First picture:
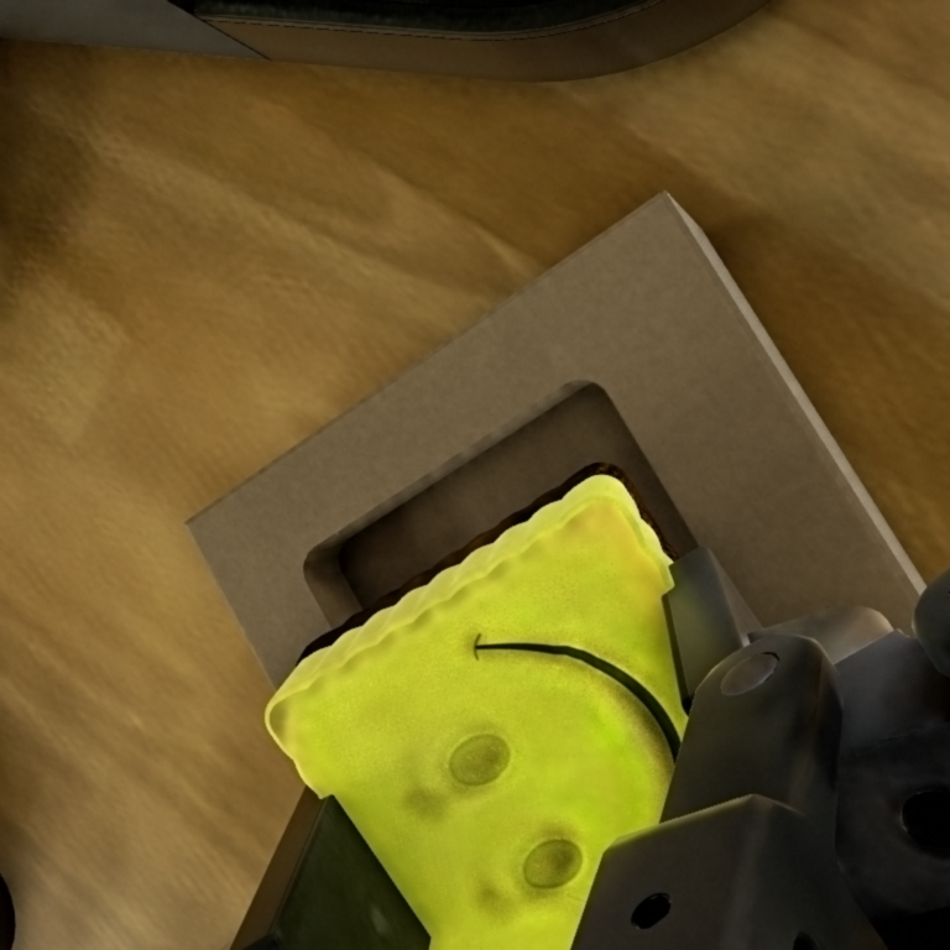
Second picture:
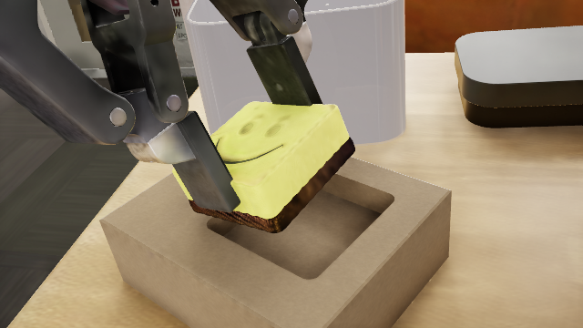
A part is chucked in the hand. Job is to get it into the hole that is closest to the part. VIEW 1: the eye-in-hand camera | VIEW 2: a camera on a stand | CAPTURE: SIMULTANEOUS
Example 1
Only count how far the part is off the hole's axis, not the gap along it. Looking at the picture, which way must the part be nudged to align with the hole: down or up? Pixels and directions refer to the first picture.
Up
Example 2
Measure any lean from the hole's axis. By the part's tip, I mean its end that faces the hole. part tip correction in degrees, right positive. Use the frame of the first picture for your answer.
13
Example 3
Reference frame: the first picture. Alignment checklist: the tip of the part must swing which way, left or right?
right
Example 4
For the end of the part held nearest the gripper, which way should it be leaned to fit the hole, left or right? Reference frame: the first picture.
left
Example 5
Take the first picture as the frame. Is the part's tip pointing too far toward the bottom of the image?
No
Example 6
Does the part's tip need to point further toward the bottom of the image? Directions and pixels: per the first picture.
Yes
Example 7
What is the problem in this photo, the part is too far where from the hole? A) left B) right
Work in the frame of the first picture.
B
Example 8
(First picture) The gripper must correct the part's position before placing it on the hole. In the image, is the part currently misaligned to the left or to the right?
To the right
